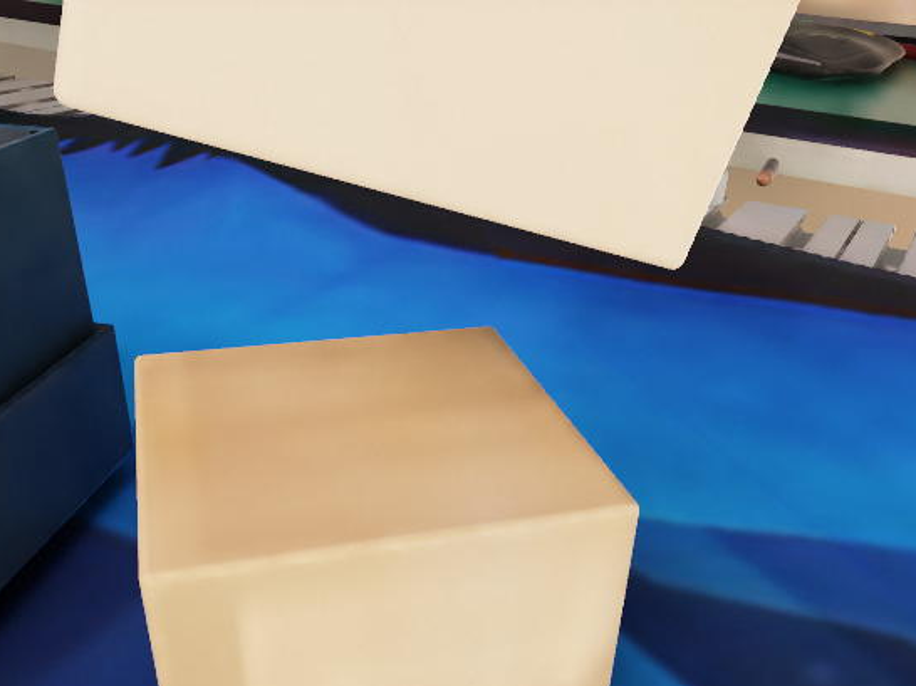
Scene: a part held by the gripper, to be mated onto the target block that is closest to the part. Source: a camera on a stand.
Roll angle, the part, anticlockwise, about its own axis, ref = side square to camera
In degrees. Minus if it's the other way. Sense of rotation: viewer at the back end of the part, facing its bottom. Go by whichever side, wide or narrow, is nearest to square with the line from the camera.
13
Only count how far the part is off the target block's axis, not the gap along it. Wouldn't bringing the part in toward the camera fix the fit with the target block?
No
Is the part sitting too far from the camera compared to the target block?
No
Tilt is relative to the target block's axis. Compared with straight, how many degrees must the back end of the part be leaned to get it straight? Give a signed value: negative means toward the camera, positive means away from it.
-3°
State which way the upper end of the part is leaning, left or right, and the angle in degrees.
Right, 17 degrees
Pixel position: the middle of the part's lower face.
(349, 126)
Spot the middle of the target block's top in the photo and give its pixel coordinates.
(358, 420)
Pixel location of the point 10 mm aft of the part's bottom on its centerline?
(373, 35)
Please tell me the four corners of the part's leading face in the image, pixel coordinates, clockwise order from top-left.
(84, 8), (498, 137), (682, 274), (50, 105)
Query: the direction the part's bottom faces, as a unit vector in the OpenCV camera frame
[-0.32, 0.84, 0.44]
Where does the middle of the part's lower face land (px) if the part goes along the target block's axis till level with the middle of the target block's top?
(357, 433)
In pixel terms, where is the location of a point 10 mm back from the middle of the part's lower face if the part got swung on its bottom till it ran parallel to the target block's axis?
(347, 30)
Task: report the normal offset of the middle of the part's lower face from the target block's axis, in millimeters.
3.6
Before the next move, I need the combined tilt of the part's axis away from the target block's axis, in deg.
17
